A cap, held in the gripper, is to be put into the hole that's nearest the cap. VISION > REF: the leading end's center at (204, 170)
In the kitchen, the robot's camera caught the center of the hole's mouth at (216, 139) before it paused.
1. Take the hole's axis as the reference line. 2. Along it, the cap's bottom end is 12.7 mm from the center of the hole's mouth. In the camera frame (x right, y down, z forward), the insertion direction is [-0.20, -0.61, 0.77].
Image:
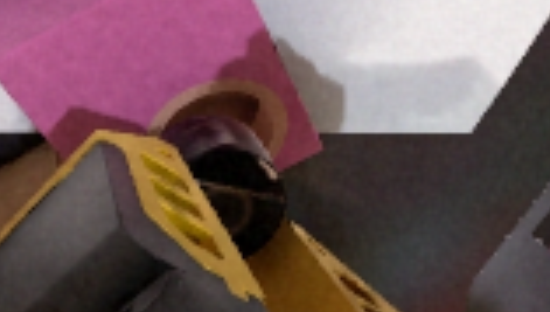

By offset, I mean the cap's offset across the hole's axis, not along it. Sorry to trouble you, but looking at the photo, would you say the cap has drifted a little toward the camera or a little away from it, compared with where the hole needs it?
toward

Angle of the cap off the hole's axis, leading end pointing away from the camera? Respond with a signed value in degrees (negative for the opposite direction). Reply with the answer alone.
15.8

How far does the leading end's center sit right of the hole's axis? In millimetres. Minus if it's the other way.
-6

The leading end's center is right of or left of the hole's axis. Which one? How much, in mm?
left, 6 mm
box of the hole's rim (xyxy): [158, 91, 273, 183]
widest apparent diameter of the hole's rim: 120 px
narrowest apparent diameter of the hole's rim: 86 px
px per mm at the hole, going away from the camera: 2.7
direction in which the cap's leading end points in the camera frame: [-0.13, -0.38, 0.91]
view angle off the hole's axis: 44.2°
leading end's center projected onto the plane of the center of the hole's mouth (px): (192, 137)
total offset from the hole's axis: 7 mm
